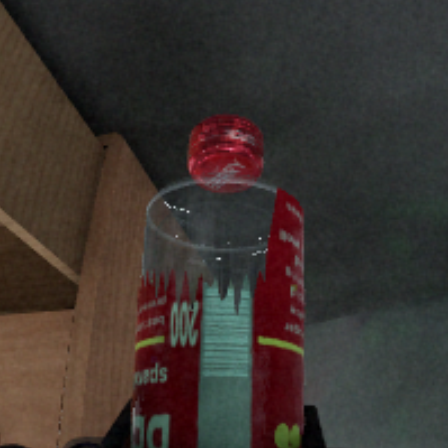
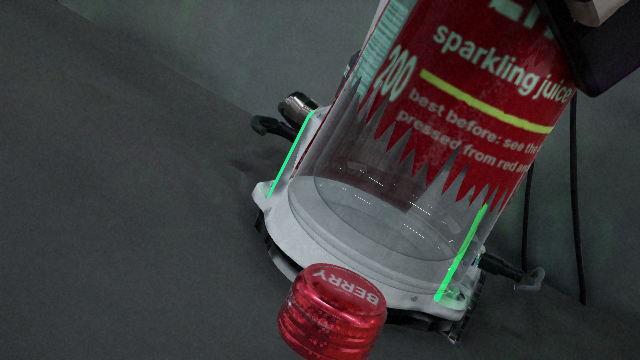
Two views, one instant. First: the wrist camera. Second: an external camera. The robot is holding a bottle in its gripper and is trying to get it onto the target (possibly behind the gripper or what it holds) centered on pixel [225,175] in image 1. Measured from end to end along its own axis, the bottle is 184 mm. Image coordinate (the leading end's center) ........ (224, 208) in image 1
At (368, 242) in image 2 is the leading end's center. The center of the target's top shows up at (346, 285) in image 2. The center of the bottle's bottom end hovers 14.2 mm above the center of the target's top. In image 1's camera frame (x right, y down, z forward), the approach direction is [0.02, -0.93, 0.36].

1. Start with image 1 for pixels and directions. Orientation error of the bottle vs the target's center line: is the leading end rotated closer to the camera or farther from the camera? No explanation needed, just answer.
Closer
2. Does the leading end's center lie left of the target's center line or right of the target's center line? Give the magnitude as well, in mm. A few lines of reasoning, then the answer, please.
Leading end at (224, 208), target at (225, 175)
Gap along the axis ≈ 14.2 mm
Pushed straight on, it lands at (226, 176)
Its miss has a component of 1.3 px right
Scale that way ≈ 2.77 px/mm
Offset = 1.3 / 2.77 = 0.5 mm
Answer: 0.5 mm right
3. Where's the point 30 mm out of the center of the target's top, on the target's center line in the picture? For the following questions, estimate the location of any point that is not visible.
(221, 247)
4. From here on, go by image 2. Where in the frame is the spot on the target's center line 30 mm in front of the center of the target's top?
(390, 193)
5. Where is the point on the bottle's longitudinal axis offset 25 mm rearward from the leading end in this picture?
(412, 165)
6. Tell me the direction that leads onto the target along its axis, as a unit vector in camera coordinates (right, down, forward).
[-0.38, 0.86, 0.35]
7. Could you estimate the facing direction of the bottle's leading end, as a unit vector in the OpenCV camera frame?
[-0.45, 0.84, 0.31]
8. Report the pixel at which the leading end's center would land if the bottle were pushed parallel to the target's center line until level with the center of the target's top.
(348, 285)
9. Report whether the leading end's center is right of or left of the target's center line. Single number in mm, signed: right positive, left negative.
0.3
